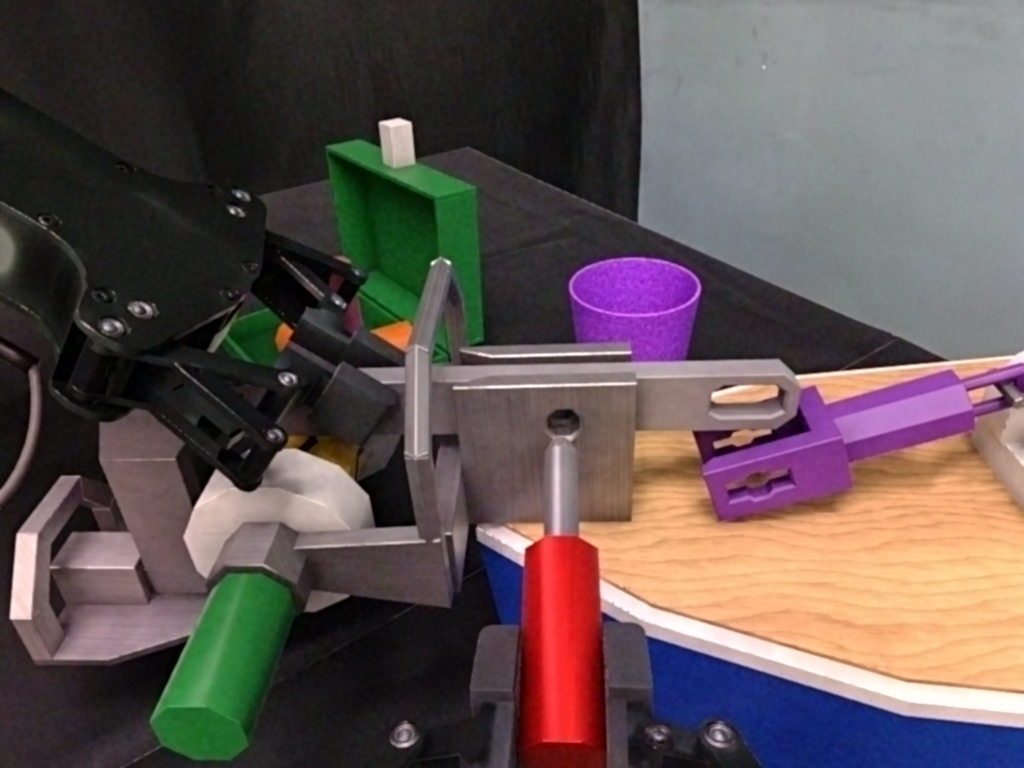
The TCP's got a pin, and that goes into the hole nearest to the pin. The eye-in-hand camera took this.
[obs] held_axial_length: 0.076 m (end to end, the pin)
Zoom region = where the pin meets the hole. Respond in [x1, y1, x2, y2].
[420, 280, 680, 540]
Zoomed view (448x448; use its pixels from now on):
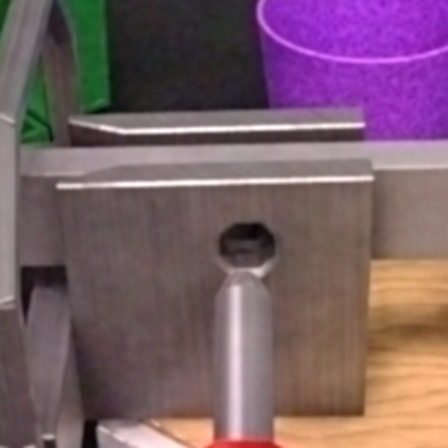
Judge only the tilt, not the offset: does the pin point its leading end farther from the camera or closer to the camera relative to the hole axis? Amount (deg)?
closer, 10 deg
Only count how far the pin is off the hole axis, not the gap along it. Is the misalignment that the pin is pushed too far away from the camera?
No
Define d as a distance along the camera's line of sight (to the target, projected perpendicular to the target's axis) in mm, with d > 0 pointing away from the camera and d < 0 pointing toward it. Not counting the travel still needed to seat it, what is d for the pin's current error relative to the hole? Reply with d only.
-9.3
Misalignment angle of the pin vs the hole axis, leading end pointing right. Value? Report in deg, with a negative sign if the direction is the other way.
0
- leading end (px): (242, 278)
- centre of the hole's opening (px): (247, 249)
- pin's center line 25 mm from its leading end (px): (243, 420)
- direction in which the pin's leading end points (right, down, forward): [0.04, -0.70, 0.71]
